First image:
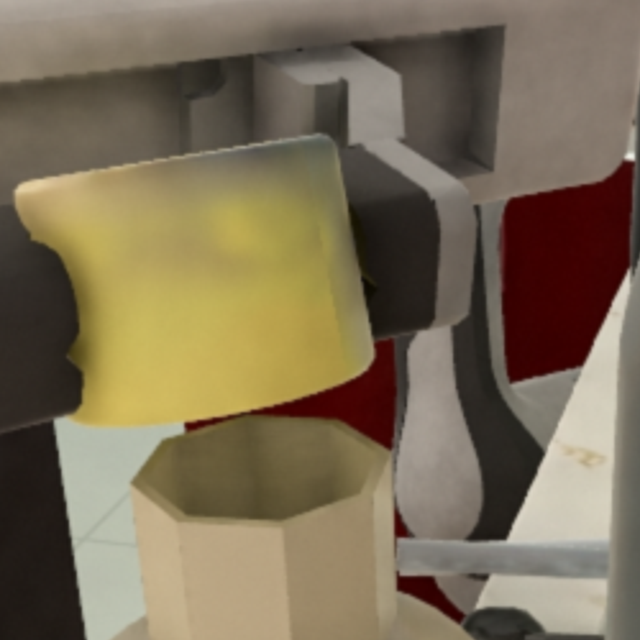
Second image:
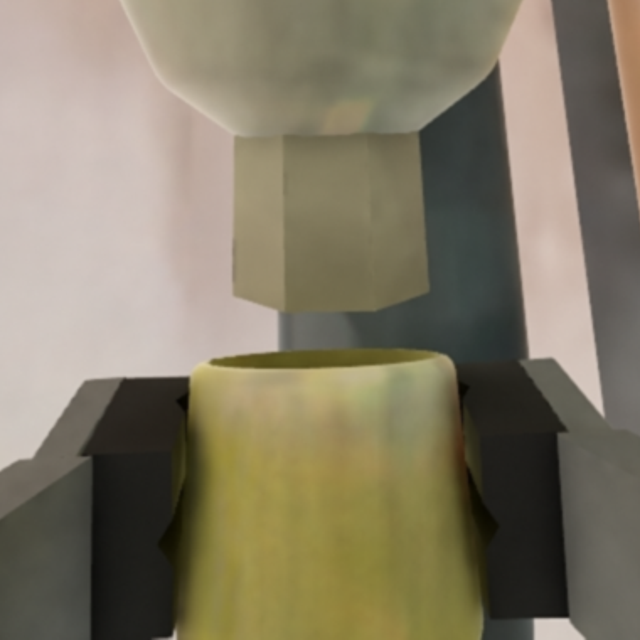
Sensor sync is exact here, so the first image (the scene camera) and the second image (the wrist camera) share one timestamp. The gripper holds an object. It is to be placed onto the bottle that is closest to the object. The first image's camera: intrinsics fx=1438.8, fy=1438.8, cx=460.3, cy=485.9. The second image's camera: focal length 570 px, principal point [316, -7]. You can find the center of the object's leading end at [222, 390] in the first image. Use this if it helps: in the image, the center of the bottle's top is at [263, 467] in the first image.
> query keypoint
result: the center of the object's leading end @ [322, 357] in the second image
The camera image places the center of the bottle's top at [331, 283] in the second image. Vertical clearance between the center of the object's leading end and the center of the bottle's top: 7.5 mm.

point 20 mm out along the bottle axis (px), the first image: [250, 292]
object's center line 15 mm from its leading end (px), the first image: [195, 252]
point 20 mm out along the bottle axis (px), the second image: [336, 445]
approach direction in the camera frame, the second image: [-0.03, -0.97, 0.23]
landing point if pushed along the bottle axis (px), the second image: [320, 294]
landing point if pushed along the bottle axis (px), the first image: [228, 452]

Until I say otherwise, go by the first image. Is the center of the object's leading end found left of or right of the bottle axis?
left

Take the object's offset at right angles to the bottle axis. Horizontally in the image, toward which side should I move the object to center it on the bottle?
The right.

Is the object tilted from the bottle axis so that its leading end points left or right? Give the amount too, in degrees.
6° right

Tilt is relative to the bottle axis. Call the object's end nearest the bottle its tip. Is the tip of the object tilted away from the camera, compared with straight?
No

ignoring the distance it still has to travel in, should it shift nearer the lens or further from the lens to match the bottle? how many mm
nearer the lens, 4 mm

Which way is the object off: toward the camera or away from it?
Away from the camera, 4 mm.

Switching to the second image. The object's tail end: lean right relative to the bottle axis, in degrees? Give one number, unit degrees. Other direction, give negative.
0
